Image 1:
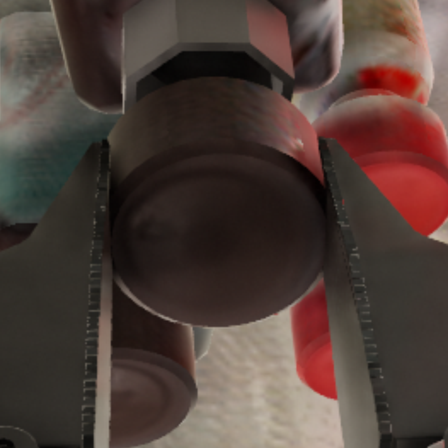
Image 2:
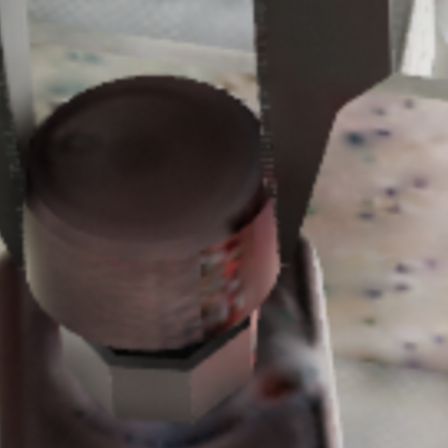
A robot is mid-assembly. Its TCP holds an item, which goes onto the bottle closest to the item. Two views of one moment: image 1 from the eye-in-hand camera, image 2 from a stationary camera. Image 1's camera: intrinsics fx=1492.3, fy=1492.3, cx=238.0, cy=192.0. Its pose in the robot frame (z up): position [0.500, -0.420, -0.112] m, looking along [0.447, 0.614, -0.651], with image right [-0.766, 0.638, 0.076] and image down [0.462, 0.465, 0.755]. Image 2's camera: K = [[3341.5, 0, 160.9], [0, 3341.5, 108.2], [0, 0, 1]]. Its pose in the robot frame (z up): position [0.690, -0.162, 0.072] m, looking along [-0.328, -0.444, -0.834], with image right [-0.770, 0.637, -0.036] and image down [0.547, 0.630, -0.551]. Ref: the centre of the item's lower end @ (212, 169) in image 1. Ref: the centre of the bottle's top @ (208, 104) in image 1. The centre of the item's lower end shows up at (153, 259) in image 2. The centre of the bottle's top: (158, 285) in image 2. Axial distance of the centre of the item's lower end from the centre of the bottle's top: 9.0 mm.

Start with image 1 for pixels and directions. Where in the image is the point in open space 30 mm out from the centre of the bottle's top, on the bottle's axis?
(225, 295)

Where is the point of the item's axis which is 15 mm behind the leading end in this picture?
(217, 244)

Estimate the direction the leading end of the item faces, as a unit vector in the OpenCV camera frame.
[-0.06, -0.58, 0.81]

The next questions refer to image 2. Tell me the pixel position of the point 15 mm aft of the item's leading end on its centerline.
(145, 158)

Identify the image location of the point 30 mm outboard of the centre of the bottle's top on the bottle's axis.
(147, 135)

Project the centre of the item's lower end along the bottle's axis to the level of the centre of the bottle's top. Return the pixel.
(156, 302)

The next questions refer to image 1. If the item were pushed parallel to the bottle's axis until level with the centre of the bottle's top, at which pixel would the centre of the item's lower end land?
(207, 116)

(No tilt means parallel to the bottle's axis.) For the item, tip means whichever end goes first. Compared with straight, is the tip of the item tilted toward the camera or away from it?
The tip is tilted 13.8° away from the camera.

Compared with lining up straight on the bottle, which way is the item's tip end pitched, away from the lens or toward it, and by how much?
Away from the lens, 13.8°

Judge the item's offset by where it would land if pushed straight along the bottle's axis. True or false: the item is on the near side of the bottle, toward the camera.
False

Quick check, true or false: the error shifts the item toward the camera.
False
